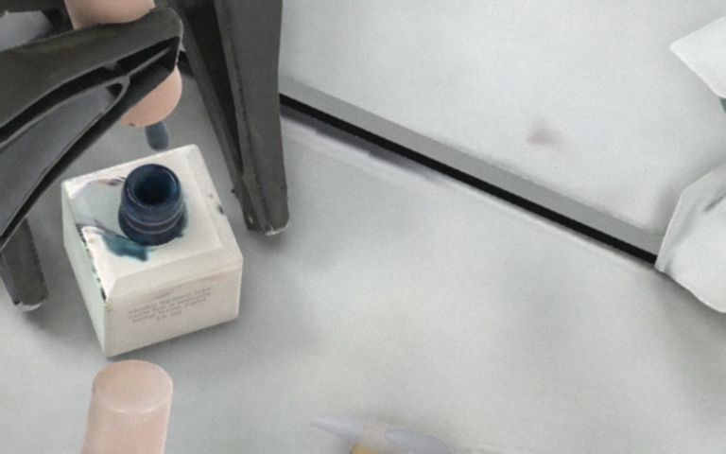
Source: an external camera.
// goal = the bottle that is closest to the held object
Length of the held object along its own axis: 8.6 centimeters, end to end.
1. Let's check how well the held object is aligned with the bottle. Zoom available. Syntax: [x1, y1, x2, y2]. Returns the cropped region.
[40, 70, 250, 280]
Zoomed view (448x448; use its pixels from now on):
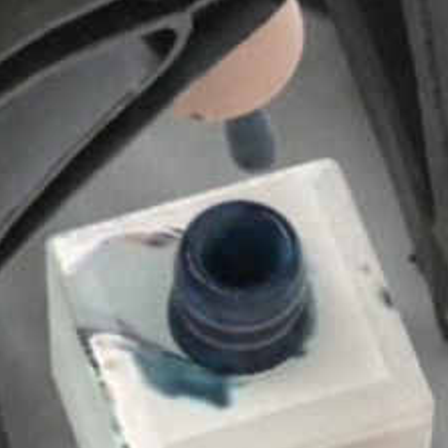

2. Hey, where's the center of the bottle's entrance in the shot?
[240, 249]

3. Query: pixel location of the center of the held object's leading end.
[256, 157]

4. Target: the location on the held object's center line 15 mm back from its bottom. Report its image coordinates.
[231, 88]

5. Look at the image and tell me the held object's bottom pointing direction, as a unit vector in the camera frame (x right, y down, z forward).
[0.07, 0.37, 0.93]

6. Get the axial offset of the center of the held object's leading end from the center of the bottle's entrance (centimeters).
1.28 cm

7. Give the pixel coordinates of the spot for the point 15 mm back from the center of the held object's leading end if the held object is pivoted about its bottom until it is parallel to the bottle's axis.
[258, 72]

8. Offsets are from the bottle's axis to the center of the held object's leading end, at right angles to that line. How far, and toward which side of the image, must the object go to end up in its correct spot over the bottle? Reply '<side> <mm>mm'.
left 1.3mm

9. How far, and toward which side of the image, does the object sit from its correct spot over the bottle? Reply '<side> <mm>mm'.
right 1.3mm

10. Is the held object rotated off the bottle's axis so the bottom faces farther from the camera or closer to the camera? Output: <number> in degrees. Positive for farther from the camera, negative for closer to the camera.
6

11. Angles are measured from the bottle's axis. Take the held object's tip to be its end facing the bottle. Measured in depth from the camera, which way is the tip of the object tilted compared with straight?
Away from the camera

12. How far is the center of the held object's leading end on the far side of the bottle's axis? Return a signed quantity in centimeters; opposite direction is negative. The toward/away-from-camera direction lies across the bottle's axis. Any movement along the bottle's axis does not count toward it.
0.25

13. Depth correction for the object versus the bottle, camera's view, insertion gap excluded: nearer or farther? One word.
nearer

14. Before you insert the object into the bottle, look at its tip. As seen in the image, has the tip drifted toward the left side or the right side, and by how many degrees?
The right side, 9 degrees

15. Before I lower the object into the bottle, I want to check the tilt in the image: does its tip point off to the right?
Yes
